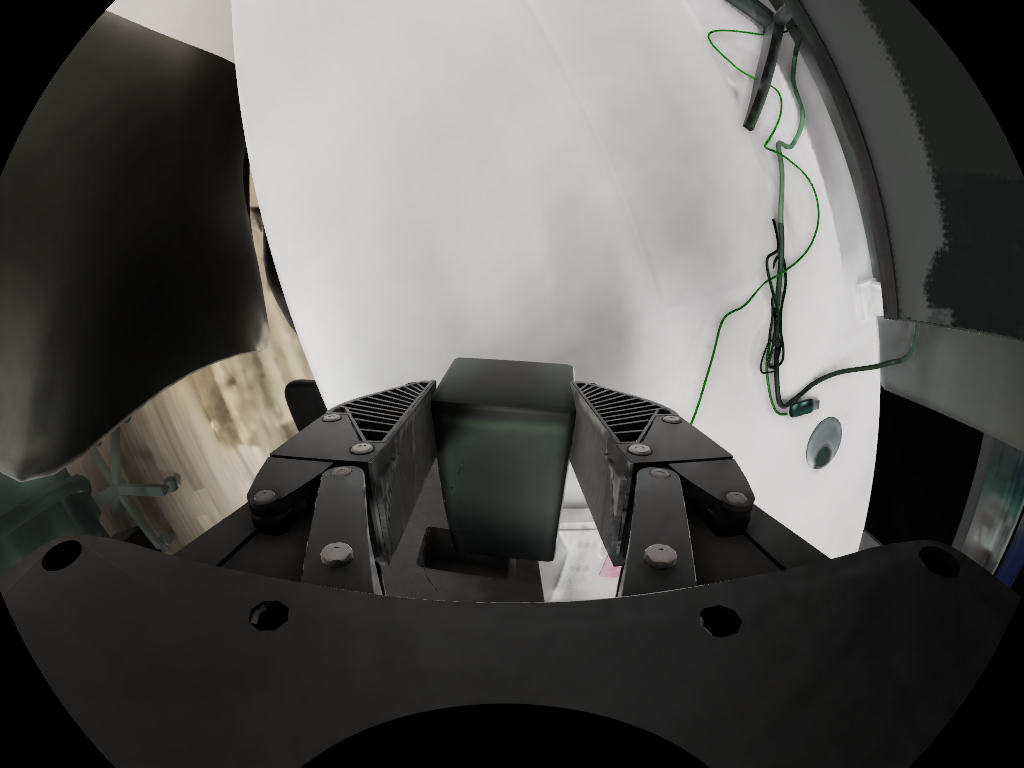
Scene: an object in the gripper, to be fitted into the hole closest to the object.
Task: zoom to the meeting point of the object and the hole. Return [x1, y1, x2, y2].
[330, 270, 680, 620]
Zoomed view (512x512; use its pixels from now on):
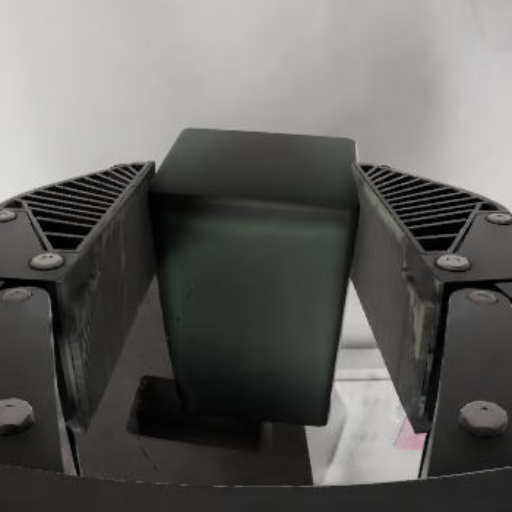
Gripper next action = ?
Swing the object's tail end 8 degrees to the right and 18 degrees further from the camera, pivoting on its leading end. Turn it 7 degrees anticlockwise, as seen from its tail end. Shift the object 17.8 mm to the left and 2.5 mm further from the camera. Then push it straight in.
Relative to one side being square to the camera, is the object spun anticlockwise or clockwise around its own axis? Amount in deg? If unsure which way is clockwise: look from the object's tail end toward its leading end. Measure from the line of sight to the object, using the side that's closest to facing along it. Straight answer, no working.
7 degrees clockwise
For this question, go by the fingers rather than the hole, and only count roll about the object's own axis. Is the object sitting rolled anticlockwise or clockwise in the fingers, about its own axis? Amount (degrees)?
8 degrees clockwise
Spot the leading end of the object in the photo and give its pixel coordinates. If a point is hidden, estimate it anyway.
(259, 383)
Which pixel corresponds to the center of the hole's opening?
(202, 412)
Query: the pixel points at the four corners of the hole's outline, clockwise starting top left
(140, 373), (269, 392), (273, 453), (124, 432)
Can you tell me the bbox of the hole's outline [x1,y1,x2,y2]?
[124, 373, 273, 453]
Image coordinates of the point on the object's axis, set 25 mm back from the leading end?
(260, 335)
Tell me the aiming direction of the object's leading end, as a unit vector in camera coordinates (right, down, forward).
[-0.01, 0.86, 0.52]
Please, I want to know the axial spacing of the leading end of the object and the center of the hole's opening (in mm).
19.6
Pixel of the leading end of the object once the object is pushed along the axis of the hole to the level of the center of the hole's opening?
(250, 425)
